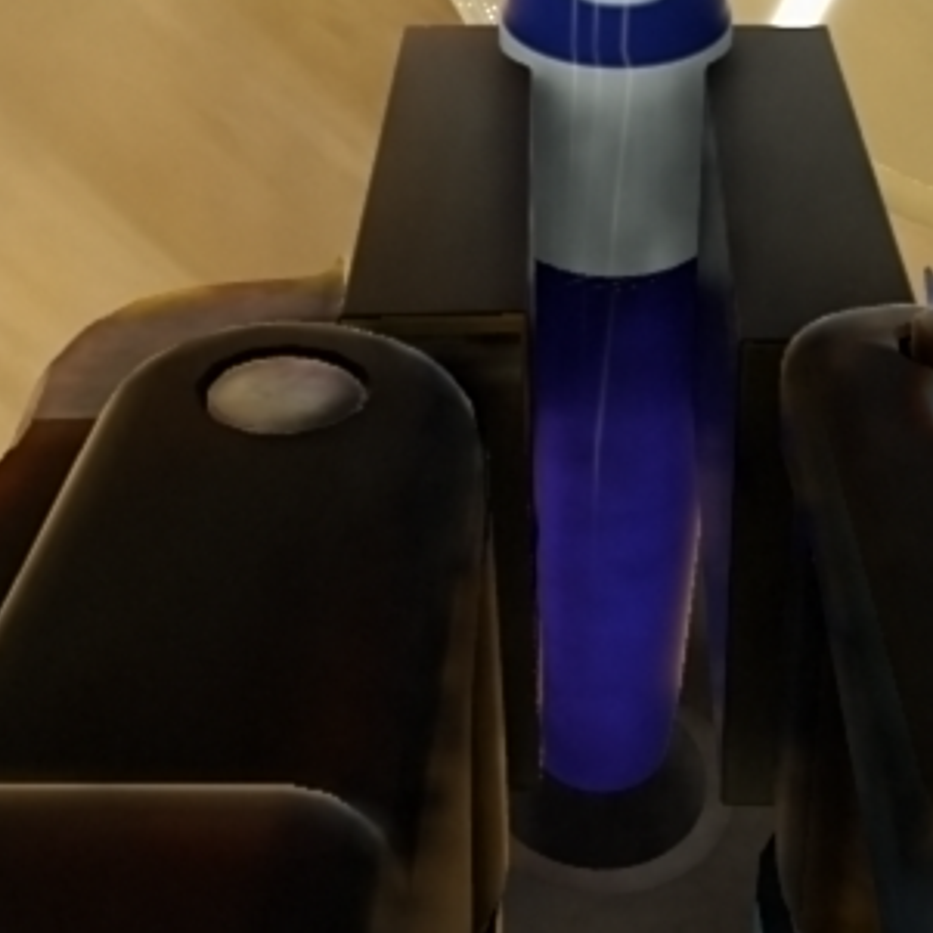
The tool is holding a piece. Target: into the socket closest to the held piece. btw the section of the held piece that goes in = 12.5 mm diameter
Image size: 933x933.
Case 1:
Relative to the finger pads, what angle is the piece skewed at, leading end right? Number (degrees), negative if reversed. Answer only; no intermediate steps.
-0.6
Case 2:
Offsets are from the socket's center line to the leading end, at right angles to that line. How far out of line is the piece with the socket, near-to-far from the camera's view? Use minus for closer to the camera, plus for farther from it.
+1 mm
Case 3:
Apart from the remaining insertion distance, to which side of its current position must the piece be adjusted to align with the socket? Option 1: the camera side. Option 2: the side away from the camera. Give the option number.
1
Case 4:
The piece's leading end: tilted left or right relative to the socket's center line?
Right
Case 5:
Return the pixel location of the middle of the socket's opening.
[595, 773]
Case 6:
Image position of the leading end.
[600, 736]
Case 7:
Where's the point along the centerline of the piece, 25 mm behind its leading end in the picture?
[606, 467]
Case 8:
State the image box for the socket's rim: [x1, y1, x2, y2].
[482, 686, 707, 869]
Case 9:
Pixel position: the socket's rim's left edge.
[483, 757]
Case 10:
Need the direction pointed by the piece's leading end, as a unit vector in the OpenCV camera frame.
[0.00, 0.81, 0.58]
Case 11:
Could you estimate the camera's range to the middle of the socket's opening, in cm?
13.1 cm
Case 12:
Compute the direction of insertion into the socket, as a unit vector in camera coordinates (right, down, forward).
[-0.07, 0.81, 0.58]
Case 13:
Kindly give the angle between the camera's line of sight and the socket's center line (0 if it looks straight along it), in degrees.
38.8
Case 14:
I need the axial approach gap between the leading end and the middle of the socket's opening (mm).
3
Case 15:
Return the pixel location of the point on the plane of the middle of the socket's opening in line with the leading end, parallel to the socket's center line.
[597, 766]
